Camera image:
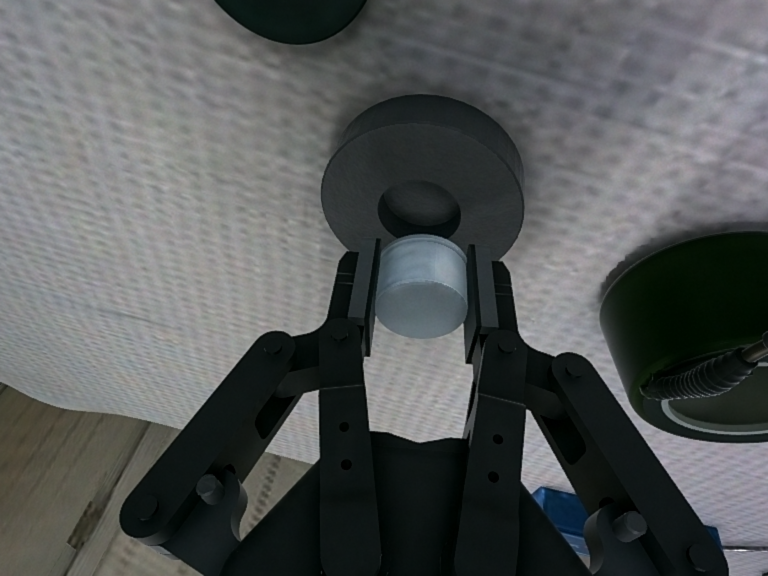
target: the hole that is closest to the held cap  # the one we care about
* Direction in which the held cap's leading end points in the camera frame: [0.08, -0.74, 0.66]
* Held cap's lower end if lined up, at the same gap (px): [407, 266]
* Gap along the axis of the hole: 30.0 mm
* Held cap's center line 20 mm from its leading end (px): [420, 309]
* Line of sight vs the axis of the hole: 41°

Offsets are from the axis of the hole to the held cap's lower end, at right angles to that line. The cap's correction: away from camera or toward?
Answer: Away from the camera.

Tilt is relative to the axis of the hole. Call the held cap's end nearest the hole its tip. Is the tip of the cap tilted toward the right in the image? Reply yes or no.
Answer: no

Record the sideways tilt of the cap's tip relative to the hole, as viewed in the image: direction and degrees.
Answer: Left, 6°
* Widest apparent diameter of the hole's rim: 84 px
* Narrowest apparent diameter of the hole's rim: 64 px
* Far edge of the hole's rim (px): [412, 244]

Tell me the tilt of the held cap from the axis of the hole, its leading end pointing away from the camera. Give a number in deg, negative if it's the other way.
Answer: 2

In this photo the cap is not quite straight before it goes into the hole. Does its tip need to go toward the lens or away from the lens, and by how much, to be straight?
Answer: Toward the lens, 2°
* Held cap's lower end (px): [422, 268]
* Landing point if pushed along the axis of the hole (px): [432, 215]
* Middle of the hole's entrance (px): [418, 214]
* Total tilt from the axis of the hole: 7°
